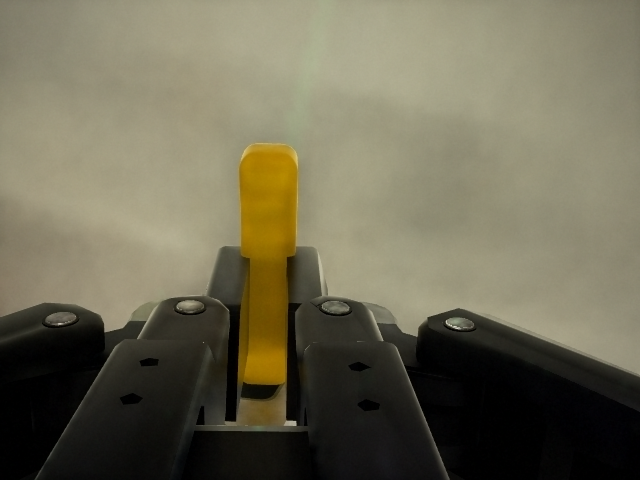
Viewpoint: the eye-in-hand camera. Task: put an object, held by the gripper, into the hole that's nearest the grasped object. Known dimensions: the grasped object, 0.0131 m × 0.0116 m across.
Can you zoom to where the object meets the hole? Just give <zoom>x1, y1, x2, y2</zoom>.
<zoom>100, 210, 370, 480</zoom>
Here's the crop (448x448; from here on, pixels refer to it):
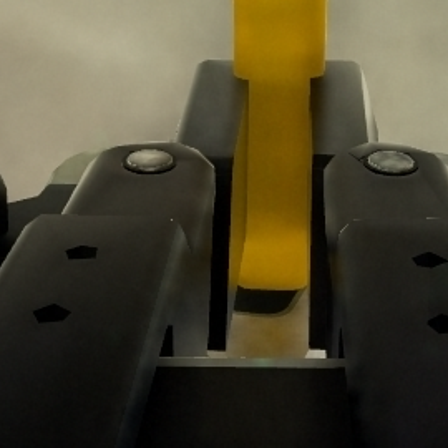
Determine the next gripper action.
Swing the object's back end 11 degrees further from the camera, pivoting on its leading end. Roll it 11 degrees clockwise, as seen from its back end. Move the object 4 mm to the left. Then slide it straight in.
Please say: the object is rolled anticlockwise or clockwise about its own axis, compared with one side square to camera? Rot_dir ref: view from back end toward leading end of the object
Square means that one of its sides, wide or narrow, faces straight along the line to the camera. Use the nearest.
Clockwise
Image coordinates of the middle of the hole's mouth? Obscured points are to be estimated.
[245, 285]
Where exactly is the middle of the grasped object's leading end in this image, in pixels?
[274, 273]
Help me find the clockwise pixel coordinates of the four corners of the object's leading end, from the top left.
[241, 248], [313, 250], [309, 299], [232, 296]
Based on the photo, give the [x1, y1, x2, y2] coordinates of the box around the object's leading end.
[232, 248, 313, 299]
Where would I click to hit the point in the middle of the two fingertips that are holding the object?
[275, 139]
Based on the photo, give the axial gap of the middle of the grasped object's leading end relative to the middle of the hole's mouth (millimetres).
2 mm
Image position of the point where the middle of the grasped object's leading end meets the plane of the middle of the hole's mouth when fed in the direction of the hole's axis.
[274, 283]
